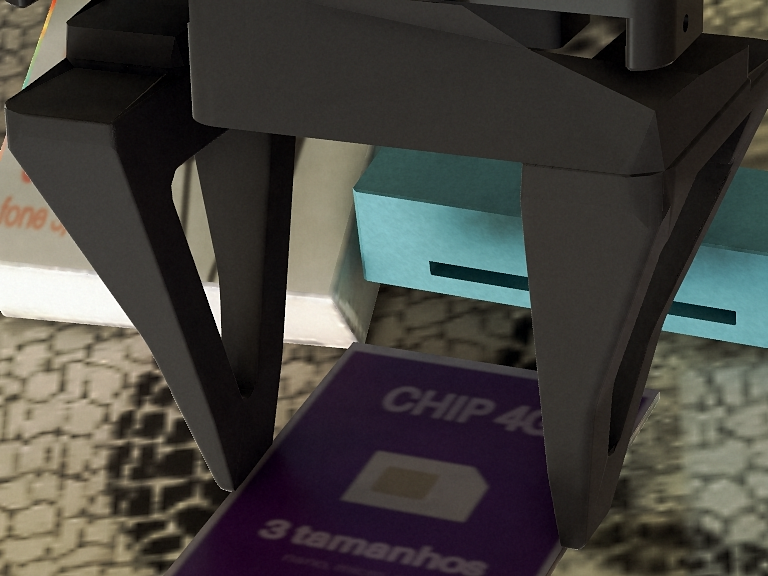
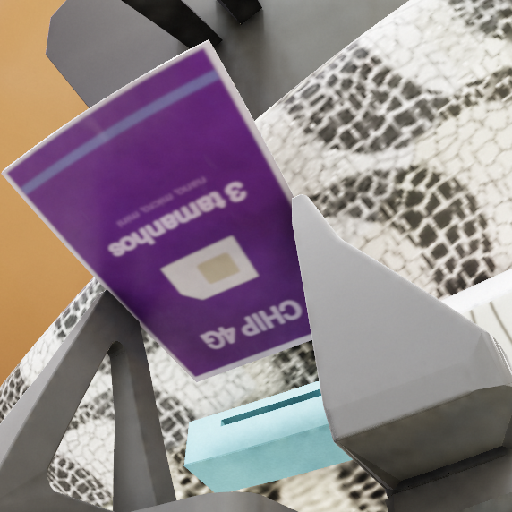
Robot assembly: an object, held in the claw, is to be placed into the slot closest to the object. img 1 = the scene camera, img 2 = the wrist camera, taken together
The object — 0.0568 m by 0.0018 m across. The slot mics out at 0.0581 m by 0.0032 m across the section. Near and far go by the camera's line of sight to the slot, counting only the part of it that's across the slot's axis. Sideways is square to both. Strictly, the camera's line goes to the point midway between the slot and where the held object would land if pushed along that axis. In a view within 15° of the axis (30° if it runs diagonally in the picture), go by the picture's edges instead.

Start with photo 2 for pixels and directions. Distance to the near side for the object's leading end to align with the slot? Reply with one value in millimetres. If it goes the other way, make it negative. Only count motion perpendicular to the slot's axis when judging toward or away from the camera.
-2.6

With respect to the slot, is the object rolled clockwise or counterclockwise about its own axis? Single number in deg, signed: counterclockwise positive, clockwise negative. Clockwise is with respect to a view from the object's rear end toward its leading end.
1

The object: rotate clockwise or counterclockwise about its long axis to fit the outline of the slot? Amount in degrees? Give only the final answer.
1° clockwise

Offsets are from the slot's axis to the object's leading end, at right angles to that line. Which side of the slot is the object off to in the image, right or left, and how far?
Right, 4.1 mm

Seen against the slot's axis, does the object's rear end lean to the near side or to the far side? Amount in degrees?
6° to the near side

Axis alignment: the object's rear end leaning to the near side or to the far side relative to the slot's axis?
near side
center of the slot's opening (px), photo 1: x=579, y=292
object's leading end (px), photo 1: x=503, y=369
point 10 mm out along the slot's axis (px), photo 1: x=560, y=325
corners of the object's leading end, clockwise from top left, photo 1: x=353, y=341, x=660, y=390, x=660, y=399, x=354, y=350
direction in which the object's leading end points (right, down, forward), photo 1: [0.39, -0.48, 0.78]
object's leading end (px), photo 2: x=272, y=352
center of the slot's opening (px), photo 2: x=291, y=401
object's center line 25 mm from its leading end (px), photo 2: x=235, y=302
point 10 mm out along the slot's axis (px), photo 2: x=279, y=384
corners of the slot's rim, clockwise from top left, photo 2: x=220, y=420, x=367, y=373, x=368, y=379, x=220, y=426
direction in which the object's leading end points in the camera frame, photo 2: [0.41, 0.58, 0.71]
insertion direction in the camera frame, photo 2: [0.41, 0.66, 0.63]
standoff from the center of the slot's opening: 25.8 mm
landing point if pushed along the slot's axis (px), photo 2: x=303, y=399
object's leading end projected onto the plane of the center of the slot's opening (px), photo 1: x=554, y=284

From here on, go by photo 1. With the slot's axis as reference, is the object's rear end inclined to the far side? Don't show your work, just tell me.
no

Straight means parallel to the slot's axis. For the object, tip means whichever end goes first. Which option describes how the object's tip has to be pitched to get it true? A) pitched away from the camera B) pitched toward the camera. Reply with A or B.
B
